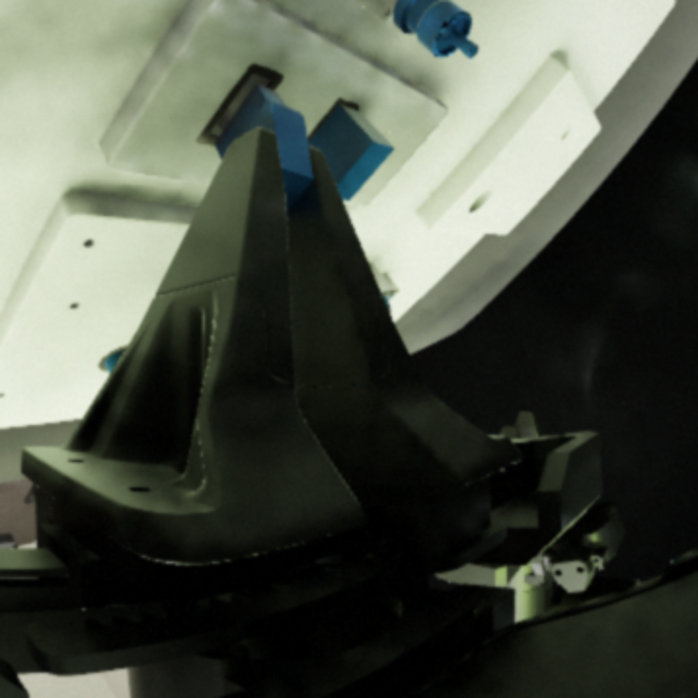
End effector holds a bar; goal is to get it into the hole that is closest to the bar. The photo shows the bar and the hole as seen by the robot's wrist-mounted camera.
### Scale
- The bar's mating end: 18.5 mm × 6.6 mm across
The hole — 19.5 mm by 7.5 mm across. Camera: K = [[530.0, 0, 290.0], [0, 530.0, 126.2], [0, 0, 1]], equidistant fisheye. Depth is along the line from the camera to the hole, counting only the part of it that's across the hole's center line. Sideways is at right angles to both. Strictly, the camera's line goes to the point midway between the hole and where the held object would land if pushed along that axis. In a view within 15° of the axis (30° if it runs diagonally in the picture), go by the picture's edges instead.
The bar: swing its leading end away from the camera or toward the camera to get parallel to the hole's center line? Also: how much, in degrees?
Toward, 12 degrees
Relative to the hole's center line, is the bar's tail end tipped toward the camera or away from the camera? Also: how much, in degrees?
Toward, 12 degrees
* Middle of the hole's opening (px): x=240, y=108
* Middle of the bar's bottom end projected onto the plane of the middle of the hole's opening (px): x=238, y=108
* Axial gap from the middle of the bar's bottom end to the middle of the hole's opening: 0.0038 m
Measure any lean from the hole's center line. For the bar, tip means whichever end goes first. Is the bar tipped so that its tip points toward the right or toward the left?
Its tip points toward the right.
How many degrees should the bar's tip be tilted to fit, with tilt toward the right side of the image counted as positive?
-6°
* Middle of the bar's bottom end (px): x=245, y=118
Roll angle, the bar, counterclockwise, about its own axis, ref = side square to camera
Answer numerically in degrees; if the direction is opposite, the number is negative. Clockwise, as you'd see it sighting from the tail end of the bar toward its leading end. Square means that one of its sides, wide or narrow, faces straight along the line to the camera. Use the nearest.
34
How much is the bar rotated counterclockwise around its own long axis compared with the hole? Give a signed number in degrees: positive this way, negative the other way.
2
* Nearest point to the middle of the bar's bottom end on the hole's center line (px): x=247, y=118
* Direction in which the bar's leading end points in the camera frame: [-0.36, -0.57, 0.74]
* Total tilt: 13 degrees
